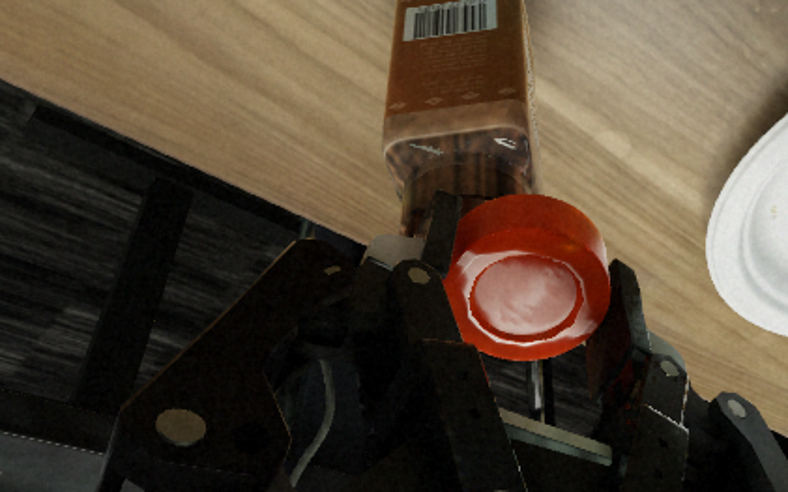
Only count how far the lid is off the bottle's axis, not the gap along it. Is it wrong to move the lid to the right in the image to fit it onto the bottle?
Yes

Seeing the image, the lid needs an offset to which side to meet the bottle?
The left

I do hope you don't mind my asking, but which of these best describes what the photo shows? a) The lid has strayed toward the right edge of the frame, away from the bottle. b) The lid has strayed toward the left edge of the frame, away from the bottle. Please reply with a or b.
a

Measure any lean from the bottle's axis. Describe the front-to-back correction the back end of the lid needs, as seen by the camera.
Leaning away from the camera
